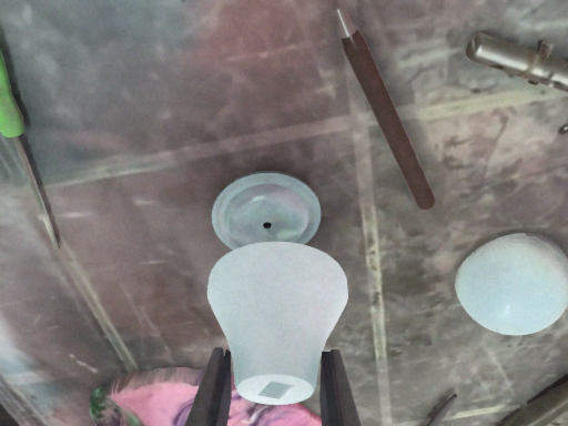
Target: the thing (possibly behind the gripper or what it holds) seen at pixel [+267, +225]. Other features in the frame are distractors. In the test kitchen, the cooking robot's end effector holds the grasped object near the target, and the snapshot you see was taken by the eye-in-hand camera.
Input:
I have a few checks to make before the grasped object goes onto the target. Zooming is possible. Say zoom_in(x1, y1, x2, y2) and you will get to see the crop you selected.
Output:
zoom_in(130, 120, 420, 410)
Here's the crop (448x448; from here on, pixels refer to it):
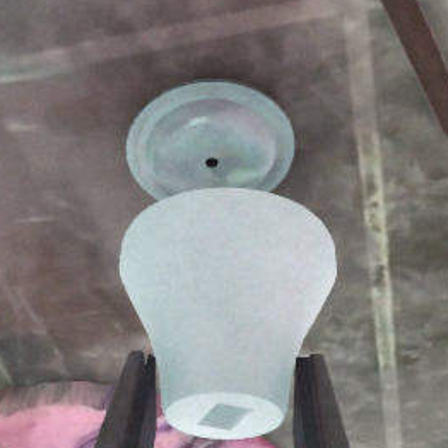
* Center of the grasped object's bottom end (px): (228, 250)
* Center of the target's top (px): (211, 163)
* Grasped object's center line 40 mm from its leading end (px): (224, 389)
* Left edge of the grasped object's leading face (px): (123, 250)
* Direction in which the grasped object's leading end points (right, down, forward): [0.01, -0.76, 0.65]
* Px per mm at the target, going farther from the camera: 2.6
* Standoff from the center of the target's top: 28.5 mm
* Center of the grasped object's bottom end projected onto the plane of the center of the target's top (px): (222, 181)
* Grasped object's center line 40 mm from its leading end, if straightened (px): (238, 372)
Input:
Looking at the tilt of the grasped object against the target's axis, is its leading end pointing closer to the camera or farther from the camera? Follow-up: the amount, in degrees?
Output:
Closer, 10.8°
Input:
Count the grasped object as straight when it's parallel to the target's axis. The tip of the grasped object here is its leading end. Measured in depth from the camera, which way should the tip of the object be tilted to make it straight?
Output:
Away from the camera
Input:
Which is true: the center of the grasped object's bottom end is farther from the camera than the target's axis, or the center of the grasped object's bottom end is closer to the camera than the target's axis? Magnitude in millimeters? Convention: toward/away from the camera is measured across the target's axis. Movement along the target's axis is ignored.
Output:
Farther, 7.6 mm
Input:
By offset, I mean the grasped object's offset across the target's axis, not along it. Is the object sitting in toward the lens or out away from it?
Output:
out
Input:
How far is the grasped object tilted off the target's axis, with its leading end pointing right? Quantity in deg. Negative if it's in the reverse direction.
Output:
5.1
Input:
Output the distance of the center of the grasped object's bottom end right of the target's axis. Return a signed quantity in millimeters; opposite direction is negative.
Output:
2.8
